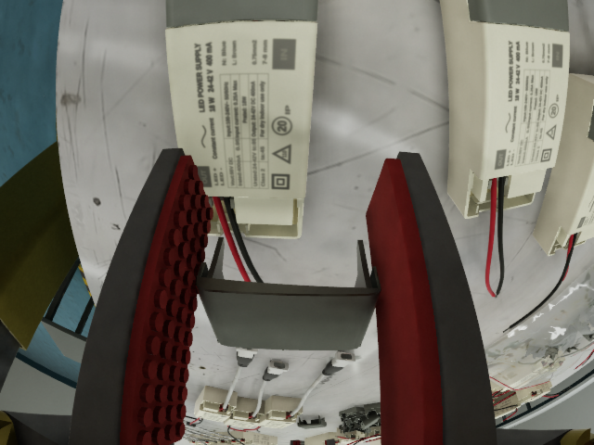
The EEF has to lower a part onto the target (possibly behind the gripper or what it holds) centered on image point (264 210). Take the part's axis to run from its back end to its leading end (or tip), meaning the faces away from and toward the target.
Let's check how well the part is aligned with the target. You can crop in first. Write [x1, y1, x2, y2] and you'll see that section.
[210, 160, 420, 370]
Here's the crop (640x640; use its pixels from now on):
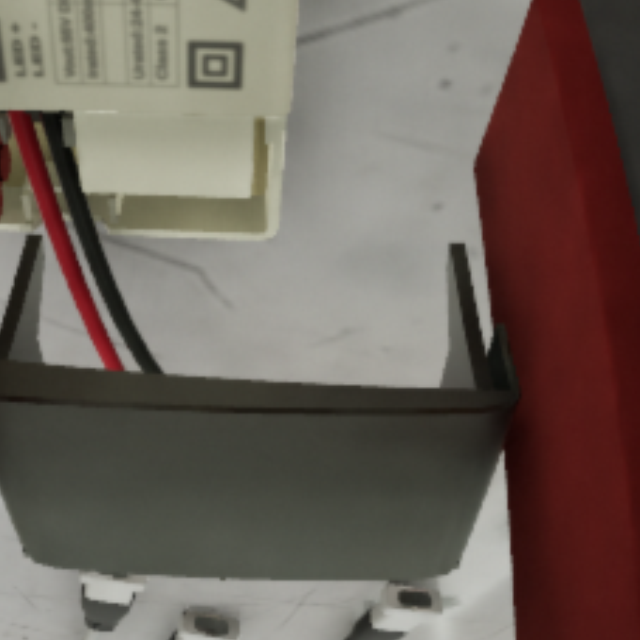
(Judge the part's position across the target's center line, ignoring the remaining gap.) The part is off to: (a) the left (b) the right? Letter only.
b
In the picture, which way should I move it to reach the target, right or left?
left
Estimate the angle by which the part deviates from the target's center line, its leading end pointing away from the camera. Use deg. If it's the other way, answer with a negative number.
1
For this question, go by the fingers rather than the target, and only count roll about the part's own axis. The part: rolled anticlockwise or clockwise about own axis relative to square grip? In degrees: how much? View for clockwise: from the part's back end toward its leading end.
0°
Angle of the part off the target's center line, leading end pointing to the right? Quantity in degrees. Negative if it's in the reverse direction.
1
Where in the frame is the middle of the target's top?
[164, 152]
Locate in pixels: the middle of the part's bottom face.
[245, 333]
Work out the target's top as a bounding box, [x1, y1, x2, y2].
[71, 102, 256, 199]
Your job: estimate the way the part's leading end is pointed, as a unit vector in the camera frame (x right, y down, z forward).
[0.02, -0.61, 0.79]
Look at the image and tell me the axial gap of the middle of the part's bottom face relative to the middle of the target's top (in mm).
26 mm
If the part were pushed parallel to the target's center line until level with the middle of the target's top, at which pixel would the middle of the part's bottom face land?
[249, 154]
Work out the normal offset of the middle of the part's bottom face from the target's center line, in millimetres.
9 mm
